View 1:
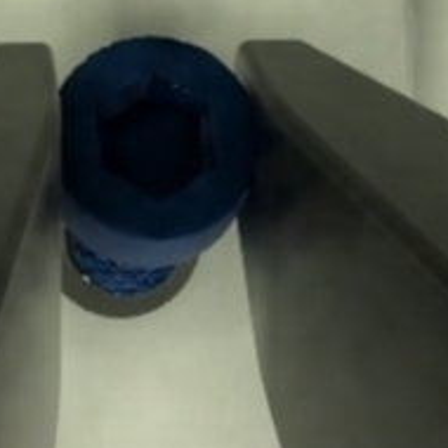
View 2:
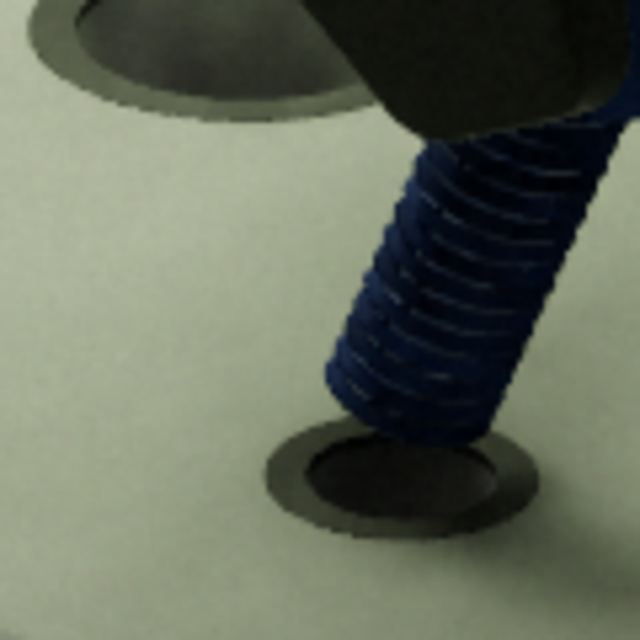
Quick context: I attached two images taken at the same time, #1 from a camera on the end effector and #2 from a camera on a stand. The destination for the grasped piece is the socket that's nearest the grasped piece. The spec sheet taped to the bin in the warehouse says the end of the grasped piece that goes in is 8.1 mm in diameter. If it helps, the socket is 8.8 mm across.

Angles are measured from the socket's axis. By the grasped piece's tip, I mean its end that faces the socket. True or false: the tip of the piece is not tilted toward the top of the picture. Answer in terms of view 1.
True
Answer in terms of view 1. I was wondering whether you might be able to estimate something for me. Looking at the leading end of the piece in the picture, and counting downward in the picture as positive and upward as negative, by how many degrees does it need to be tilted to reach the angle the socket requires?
-18°
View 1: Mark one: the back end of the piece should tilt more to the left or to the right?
right
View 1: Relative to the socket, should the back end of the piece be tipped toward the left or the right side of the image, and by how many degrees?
Toward the right side, 9 degrees
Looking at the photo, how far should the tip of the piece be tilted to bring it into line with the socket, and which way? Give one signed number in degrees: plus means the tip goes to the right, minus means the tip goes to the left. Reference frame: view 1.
-9°
